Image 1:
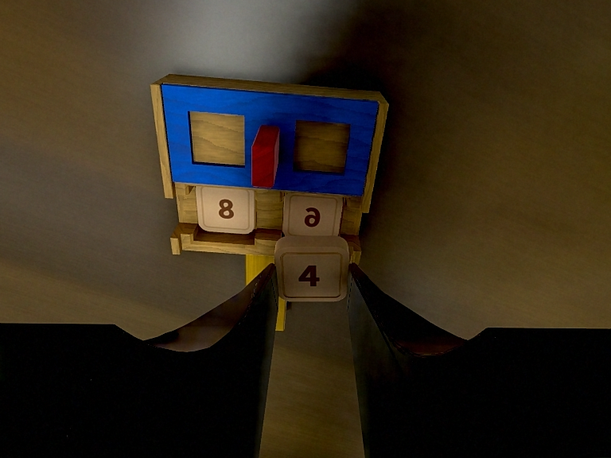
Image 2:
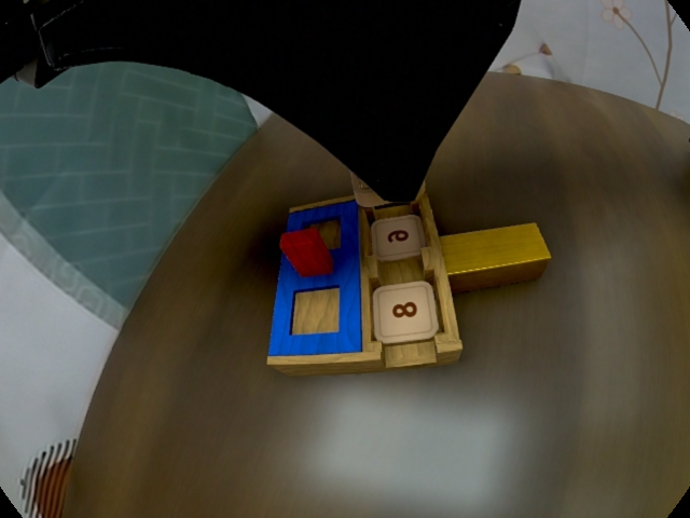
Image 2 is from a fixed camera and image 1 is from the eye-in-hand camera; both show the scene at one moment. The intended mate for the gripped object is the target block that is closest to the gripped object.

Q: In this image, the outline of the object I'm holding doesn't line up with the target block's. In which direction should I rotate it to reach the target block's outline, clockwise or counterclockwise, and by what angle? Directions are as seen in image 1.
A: Clockwise, 5°.
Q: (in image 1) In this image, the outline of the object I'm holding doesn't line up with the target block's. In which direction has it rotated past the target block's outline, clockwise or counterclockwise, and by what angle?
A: Counterclockwise, 5°.
